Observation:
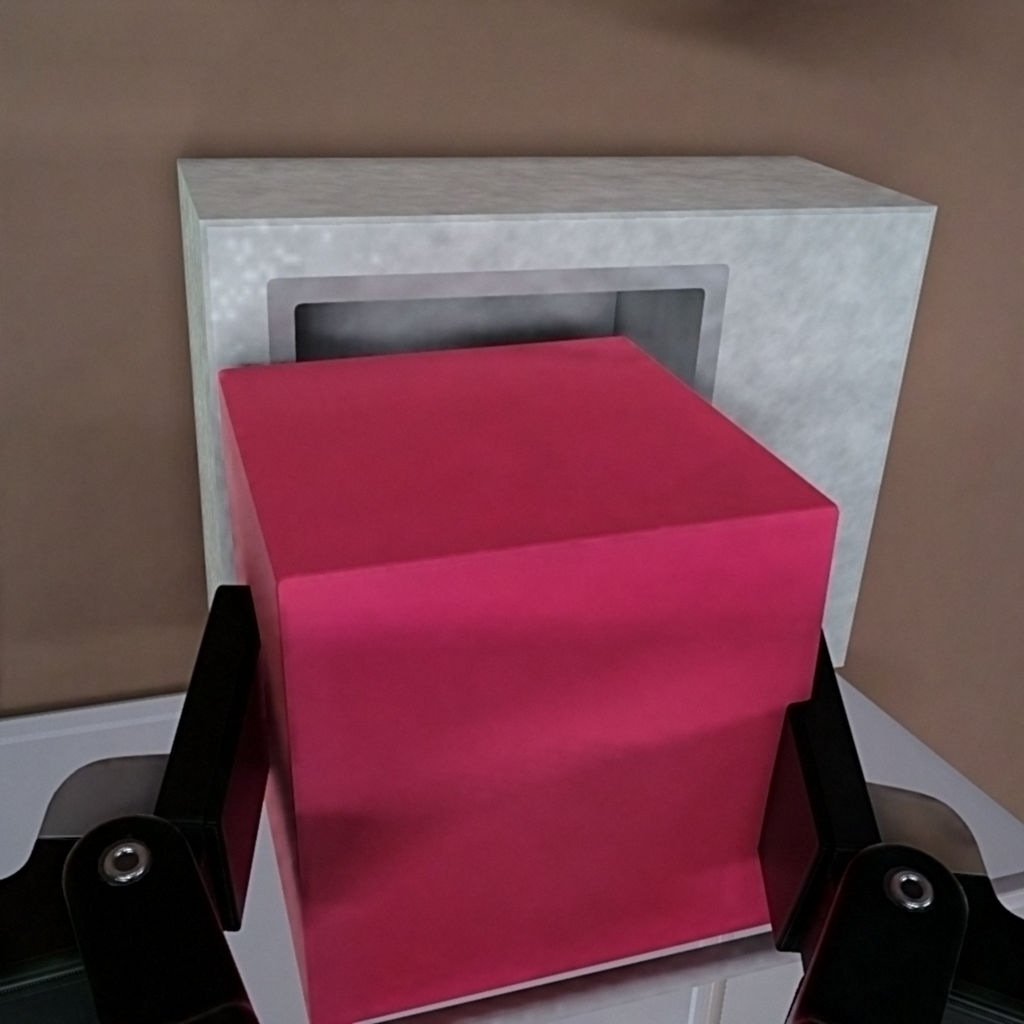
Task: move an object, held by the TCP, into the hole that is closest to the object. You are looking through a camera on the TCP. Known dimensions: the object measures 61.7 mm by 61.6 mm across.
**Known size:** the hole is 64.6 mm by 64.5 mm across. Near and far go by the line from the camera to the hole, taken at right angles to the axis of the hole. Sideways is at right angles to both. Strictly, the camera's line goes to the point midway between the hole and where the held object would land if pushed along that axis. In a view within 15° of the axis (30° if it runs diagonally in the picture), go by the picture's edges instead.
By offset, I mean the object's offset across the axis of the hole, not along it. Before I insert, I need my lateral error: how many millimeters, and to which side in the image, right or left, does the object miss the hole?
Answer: 13 mm, left
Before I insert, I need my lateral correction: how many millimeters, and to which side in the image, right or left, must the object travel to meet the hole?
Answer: 13 mm, right
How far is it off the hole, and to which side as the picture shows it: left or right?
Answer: 13 mm to the left
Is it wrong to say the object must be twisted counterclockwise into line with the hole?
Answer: Yes
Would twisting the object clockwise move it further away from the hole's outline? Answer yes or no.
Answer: No
